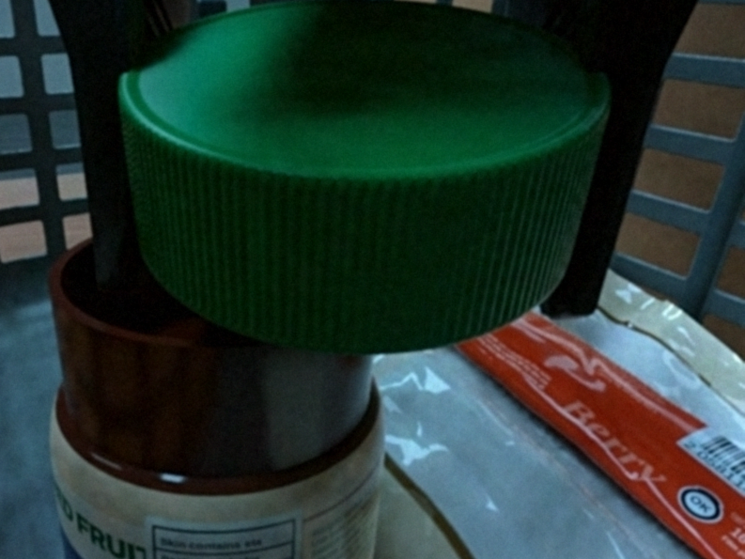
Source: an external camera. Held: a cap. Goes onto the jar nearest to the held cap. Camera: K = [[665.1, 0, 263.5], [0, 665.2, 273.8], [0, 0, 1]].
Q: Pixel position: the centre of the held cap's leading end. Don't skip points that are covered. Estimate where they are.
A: (347,210)
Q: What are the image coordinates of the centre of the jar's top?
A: (218,263)
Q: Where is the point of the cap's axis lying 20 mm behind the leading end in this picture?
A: (354,92)
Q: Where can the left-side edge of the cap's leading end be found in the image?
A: (140,212)
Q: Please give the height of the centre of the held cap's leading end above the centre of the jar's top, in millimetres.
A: 12 mm
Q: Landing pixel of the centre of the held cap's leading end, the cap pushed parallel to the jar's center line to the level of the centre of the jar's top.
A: (343,279)
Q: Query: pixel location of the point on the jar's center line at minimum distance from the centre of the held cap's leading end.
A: (217,197)
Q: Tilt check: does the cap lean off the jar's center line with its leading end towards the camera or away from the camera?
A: Away
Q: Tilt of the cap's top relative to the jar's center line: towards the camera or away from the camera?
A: Towards
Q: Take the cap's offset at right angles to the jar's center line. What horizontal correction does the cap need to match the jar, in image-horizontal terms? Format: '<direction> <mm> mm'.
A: left 22 mm
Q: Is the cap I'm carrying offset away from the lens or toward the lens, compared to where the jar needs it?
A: It's offset toward the lens.
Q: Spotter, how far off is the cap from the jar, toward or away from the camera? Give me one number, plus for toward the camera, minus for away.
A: +6 mm
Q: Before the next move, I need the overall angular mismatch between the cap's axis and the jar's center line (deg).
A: 13°
